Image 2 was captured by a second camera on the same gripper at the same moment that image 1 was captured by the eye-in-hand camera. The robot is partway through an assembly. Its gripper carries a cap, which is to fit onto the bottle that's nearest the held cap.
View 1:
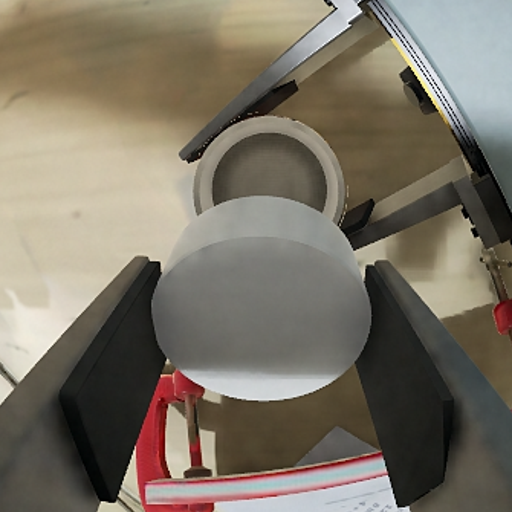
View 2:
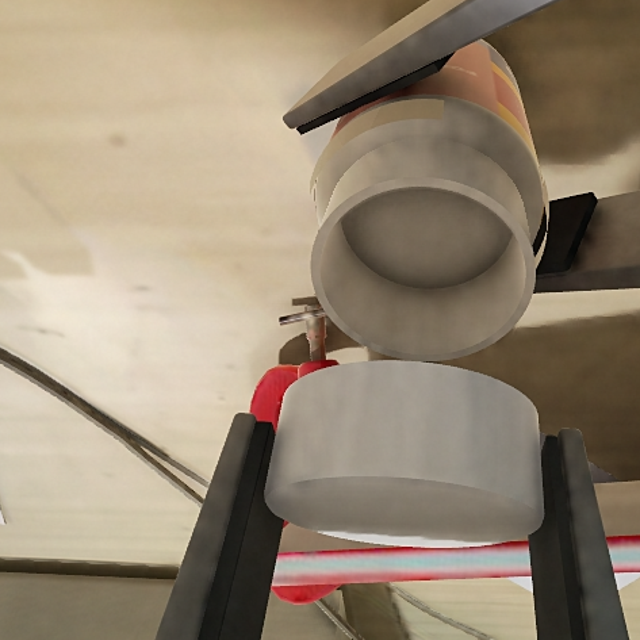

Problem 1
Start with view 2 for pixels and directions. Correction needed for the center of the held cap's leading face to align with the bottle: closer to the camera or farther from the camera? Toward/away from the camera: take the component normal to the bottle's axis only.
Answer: Closer

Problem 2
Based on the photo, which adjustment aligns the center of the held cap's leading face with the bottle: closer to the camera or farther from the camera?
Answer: Closer

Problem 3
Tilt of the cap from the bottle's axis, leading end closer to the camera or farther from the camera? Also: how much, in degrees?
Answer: Closer, 20°

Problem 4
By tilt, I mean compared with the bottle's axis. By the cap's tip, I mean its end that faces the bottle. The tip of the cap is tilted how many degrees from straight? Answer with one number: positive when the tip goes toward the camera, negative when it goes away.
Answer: +20°

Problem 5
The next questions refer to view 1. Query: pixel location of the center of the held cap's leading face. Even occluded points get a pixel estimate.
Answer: (262, 285)

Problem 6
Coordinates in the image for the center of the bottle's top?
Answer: (268, 192)

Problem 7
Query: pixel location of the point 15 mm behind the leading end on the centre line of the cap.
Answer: (260, 321)

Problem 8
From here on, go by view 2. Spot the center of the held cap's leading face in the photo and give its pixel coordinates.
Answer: (409, 417)

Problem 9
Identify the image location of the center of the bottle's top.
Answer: (421, 279)

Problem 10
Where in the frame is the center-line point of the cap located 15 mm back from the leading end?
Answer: (404, 492)

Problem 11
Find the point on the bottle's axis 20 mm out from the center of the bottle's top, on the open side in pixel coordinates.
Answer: (417, 344)

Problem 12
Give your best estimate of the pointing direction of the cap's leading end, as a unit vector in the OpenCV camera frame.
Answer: [0.07, -0.80, 0.60]

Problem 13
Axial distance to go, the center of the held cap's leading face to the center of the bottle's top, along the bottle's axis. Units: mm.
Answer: 15.1 mm

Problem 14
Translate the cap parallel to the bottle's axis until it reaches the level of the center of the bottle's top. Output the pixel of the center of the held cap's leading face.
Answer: (413, 366)

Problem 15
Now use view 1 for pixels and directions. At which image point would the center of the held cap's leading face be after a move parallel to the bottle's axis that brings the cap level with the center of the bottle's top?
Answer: (263, 272)
